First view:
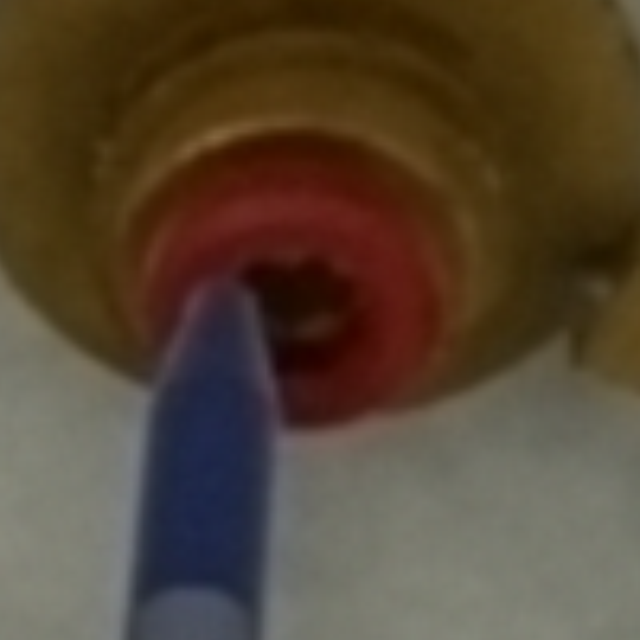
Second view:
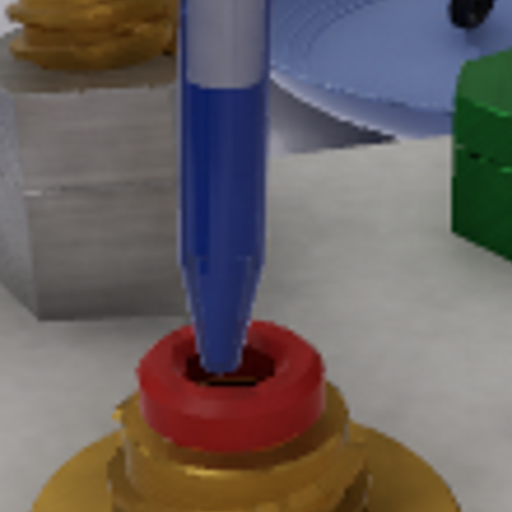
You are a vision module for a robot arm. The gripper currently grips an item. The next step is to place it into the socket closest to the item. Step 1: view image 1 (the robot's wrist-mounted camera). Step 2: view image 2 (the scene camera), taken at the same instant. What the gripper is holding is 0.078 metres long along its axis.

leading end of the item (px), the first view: [223, 299]
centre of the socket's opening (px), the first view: [291, 327]
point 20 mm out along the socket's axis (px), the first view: [279, 539]
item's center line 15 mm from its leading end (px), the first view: [208, 470]
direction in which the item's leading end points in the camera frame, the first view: [0.07, -0.68, 0.73]
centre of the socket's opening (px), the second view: [228, 357]
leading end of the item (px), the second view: [219, 365]
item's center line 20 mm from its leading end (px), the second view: [223, 164]
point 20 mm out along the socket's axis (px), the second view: [218, 166]
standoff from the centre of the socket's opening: 0.22 cm
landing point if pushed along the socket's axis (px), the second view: [221, 386]
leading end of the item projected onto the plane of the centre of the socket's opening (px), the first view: [225, 277]

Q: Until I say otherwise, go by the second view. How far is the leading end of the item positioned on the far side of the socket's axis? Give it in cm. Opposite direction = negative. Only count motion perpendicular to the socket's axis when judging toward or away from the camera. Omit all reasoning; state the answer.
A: -0.53

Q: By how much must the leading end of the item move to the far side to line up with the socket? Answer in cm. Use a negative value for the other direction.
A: 0.53

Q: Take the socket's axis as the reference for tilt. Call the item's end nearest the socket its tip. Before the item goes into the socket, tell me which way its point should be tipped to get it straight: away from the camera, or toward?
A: Away

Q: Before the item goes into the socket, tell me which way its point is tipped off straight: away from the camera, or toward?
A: Toward

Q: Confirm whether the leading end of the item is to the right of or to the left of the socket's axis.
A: left

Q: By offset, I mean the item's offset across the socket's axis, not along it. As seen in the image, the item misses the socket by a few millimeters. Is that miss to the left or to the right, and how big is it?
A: To the left, 0.9 mm
